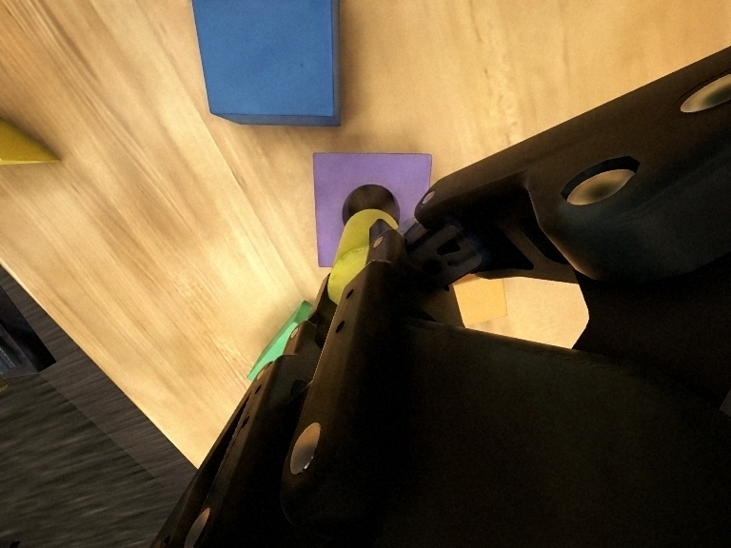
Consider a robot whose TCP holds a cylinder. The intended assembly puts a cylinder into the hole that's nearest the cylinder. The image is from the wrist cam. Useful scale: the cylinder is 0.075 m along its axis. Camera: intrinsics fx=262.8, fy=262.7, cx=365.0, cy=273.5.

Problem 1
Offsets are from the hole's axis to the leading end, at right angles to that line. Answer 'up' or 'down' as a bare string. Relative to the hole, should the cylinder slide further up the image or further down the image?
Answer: up

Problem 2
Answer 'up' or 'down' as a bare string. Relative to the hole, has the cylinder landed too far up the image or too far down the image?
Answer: down
